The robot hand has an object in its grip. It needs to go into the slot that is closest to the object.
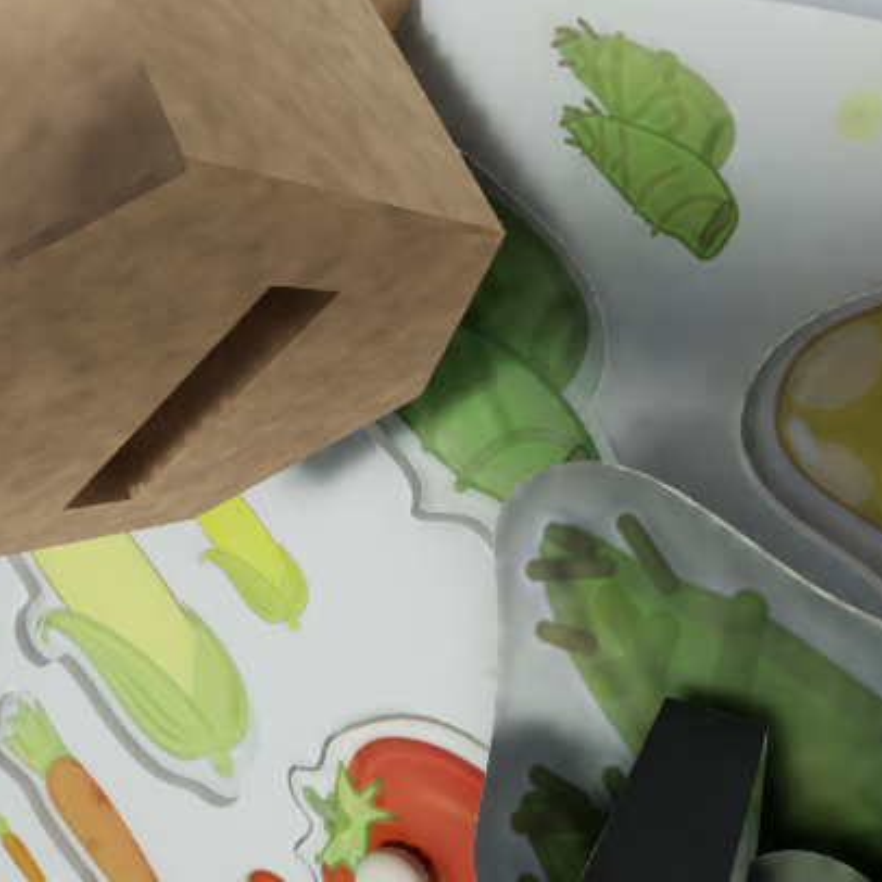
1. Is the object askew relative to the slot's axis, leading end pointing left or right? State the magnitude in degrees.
Right, 1.0°

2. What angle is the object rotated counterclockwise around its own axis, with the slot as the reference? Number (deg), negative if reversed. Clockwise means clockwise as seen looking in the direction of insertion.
-14.1

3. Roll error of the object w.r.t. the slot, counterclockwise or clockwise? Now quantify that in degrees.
Clockwise, 14.1°

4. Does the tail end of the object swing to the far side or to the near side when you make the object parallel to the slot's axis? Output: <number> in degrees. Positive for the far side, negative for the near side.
2.4

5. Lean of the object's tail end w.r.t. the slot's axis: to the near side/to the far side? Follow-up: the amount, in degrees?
Near side, 2.4°
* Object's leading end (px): (538, 474)
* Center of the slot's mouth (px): (191, 409)
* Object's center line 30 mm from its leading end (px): (718, 817)

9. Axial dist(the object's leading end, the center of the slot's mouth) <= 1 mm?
No
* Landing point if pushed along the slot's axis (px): (443, 297)
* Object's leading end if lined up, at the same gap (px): (271, 610)
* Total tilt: 2.6°
